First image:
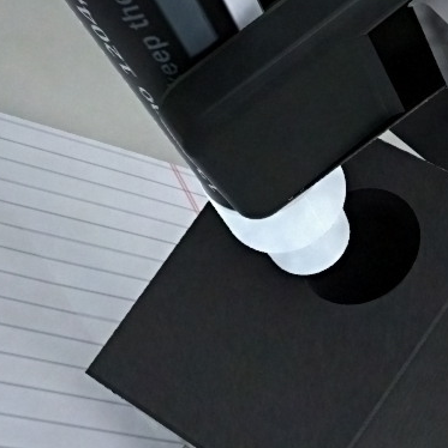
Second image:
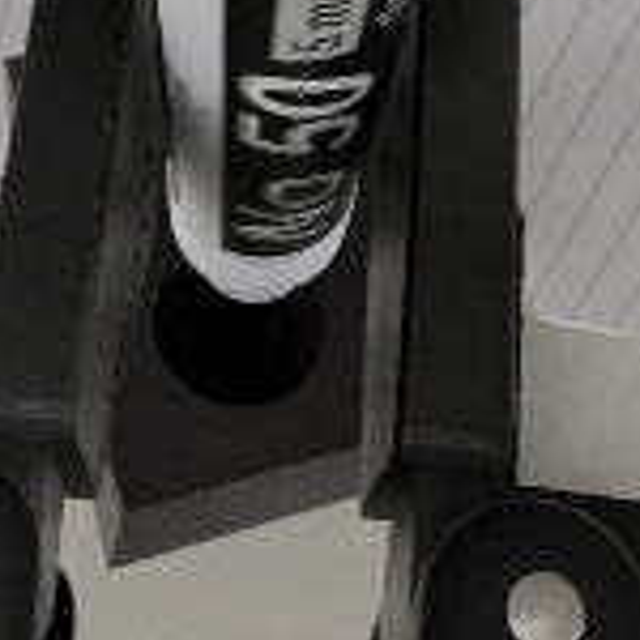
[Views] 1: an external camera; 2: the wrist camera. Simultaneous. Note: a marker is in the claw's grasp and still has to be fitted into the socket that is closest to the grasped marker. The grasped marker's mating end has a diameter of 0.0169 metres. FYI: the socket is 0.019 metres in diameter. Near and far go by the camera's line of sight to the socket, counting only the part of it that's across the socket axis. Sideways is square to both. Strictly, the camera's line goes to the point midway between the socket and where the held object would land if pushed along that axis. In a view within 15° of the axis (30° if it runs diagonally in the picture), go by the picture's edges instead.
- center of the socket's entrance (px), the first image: (358, 245)
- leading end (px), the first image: (308, 236)
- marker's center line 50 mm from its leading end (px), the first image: (191, 40)
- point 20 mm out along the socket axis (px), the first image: (308, 180)
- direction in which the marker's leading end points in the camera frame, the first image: [0.23, 0.36, 0.90]
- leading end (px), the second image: (254, 246)
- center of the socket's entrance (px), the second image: (240, 319)
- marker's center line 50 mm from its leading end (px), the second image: (277, 43)
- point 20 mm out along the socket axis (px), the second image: (265, 255)
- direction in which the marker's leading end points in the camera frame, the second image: [-0.02, 0.38, 0.92]
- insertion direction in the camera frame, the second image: [-0.12, 0.45, 0.89]
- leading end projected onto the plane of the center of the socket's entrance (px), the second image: (242, 277)
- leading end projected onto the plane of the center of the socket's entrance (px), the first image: (332, 265)

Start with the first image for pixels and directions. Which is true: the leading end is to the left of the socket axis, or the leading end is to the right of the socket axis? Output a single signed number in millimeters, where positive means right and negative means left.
-5

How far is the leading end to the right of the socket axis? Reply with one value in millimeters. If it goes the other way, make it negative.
-5

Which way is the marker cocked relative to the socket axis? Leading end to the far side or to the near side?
far side

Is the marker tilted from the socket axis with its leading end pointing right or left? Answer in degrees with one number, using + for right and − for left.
-4
